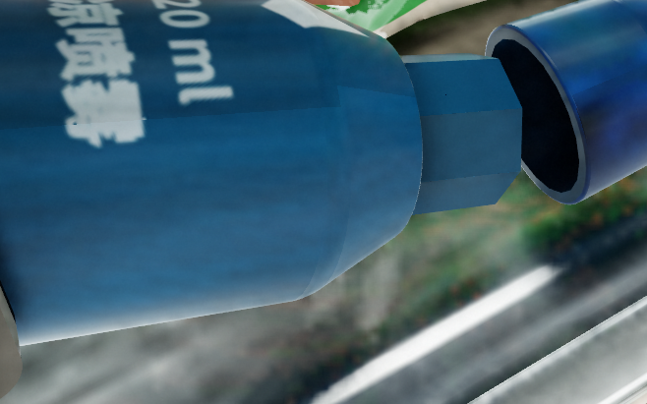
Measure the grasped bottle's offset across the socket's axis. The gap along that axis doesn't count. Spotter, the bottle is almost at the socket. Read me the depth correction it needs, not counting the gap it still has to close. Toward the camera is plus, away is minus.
+2 mm
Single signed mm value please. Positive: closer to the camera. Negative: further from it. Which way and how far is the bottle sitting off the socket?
-2
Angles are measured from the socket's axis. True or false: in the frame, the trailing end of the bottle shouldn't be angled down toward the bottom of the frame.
False
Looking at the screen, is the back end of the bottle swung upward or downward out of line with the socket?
upward
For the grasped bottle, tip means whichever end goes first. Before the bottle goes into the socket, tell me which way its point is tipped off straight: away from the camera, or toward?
Away
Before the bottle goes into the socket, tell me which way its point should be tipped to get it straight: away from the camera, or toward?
Toward
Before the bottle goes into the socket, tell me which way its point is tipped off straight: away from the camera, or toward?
Away
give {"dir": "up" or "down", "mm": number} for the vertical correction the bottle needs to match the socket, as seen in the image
{"dir": "down", "mm": 1}
